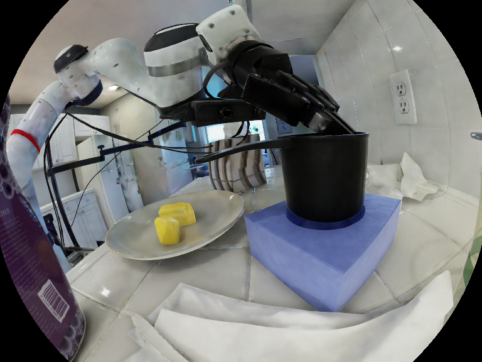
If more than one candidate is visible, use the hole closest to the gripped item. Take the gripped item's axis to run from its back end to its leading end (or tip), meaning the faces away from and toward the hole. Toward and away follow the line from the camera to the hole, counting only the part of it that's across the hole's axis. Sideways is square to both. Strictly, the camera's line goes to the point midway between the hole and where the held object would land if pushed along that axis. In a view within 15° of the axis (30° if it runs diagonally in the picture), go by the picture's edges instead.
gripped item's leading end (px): (325, 205)
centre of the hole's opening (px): (325, 208)
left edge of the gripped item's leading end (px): (288, 204)
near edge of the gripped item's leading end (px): (324, 224)
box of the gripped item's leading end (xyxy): [288, 192, 361, 224]
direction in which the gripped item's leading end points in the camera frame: [0.14, 0.96, 0.24]
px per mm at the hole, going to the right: 1.1
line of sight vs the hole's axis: 66°
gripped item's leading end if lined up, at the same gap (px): (325, 205)
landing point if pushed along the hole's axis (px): (325, 208)
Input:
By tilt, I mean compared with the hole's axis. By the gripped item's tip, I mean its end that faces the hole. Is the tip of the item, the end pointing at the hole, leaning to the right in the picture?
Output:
No
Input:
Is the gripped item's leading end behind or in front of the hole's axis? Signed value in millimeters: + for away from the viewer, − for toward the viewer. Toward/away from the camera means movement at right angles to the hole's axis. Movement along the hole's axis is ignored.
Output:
+0.5
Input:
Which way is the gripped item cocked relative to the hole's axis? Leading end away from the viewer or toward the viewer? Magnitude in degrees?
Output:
away, 1°
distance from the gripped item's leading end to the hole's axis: 0.8 mm
